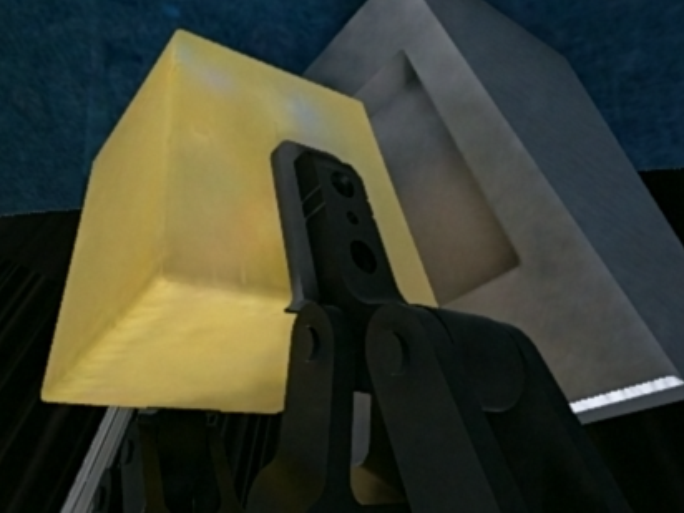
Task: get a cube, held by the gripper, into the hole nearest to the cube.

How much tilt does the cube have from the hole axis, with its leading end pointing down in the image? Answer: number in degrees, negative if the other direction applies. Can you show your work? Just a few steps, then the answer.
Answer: Leading end at (323, 248)
50 mm back along its center line: (183, 214)
If it were straight, that would be at (181, 230)
The difference has a component of 15.8 px up in the image
At about 3.88 px/mm, that's 15.8 / 3.88 = 4.1 mm
Its rear end leans asin(4.1 / 50) = 5° that way, so its leading end points down in the image
Answer: 5
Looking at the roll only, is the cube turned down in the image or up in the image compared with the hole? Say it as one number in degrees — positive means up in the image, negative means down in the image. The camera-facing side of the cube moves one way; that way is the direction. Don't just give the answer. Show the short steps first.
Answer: Across its leading end, its midline runs from (303, 157) to (351, 380)
Matched to the hole, that would run from (305, 156) to (349, 381)
So it's rolled about 2° up in the image
Answer: 2
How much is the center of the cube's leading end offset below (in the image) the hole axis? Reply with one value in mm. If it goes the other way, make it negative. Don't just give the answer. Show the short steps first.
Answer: Leading end at (323, 248), hole at (369, 197)
Gap along the axis ≈ 15.8 mm
Pushed straight in, it lands at (360, 252)
Its miss has a component of 57.0 px down in the image
Scale that way ≈ 3.14 px/mm
Offset = 57.0 / 3.14 = 18.2 mm
Answer: 18.2
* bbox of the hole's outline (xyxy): [288, 47, 525, 361]
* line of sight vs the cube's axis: 52 degrees
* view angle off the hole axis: 46 degrees
